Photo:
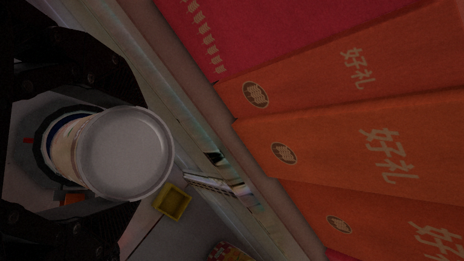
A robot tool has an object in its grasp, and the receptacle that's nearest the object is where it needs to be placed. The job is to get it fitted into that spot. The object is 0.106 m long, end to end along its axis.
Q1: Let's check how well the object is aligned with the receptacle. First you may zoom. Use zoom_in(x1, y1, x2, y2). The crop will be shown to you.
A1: zoom_in(0, 80, 180, 260)
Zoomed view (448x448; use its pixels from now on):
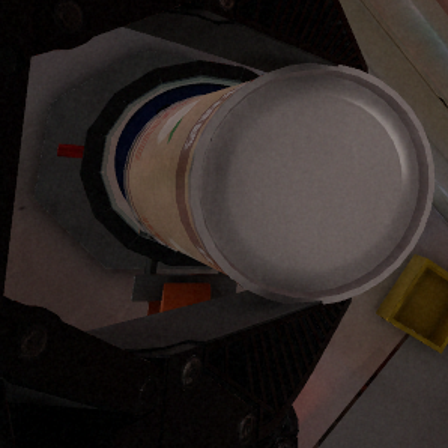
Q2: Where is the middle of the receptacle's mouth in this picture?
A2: (208, 163)
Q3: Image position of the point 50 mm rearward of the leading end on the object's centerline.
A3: (261, 177)
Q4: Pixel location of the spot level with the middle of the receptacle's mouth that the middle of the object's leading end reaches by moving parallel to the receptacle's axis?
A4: (219, 174)
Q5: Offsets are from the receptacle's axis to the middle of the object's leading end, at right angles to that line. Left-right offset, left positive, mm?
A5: -4 mm
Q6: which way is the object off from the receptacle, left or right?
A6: right
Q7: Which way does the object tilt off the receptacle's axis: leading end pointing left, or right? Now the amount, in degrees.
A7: Left, 8°
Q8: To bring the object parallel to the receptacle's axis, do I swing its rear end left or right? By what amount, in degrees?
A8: Left, 8°
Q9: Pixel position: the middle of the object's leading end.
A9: (221, 175)
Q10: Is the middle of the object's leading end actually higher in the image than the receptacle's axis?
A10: No
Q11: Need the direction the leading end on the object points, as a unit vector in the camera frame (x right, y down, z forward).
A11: [-0.66, 0.04, 0.75]
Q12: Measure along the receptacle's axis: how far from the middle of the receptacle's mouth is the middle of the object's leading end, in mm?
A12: Hard to tell when looking along the axis: roughly 0 to 24 mm. A look from the side would help.
